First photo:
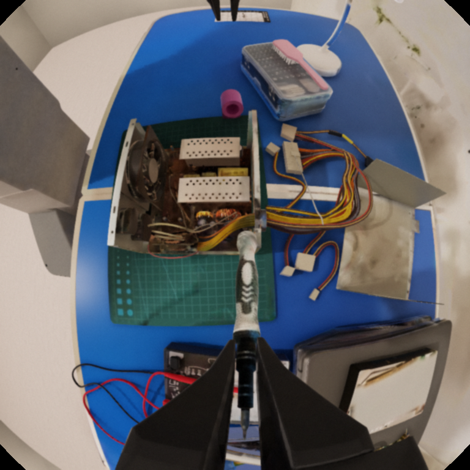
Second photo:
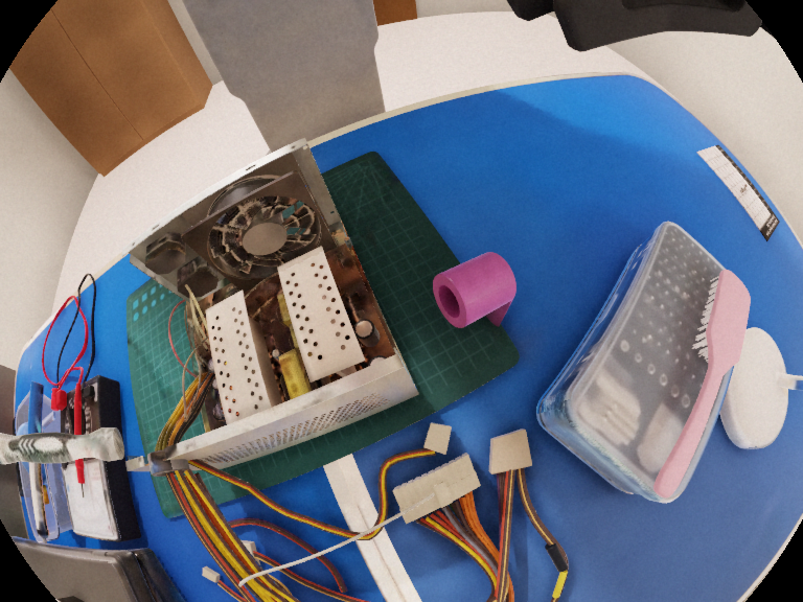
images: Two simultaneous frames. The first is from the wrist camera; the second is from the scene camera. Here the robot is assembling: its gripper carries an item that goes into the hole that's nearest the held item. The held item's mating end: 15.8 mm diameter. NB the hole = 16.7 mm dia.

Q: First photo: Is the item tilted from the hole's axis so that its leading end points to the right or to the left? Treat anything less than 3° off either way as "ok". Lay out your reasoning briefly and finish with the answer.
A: Leading end at (247, 237)
50 mm back along its center line: (246, 291)
If it were straight, that would be at (254, 300)
The difference has a component of 6.1 px to the left
At about 1.45 px/mm, that's 6.1 / 1.45 = 4.2 mm
Its rear end leans asin(4.2 / 50) = 5° that way, so its leading end points to the right
=> right
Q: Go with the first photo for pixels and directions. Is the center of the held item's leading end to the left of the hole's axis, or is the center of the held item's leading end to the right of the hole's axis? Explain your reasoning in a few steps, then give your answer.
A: Leading end at (247, 237), hole at (232, 109)
Gap along the axis ≈ 172.2 mm
Pushed straight in, it lands at (229, 108)
Its miss has a component of 3.2 px to the left
Scale that way ≈ 0.8 px/mm
Offset = 3.2 / 0.8 = 4.0 mm
=> left
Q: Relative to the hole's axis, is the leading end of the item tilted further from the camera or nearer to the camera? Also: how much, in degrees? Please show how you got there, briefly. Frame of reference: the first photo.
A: If it were straight, the item would be seen about 69° from end-on
It's seen about 45° from end-on
Its rear end leans 69 - 45 = 24° nearer to the camera, so its leading end points further from the camera
=> further, 24°
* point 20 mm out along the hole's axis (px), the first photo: (234, 118)
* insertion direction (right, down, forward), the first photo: [-0.10, -0.92, 0.38]
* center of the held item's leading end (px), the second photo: (119, 443)
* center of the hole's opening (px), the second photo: (448, 301)
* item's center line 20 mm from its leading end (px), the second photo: (86, 446)
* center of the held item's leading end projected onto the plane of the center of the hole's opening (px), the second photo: (444, 292)
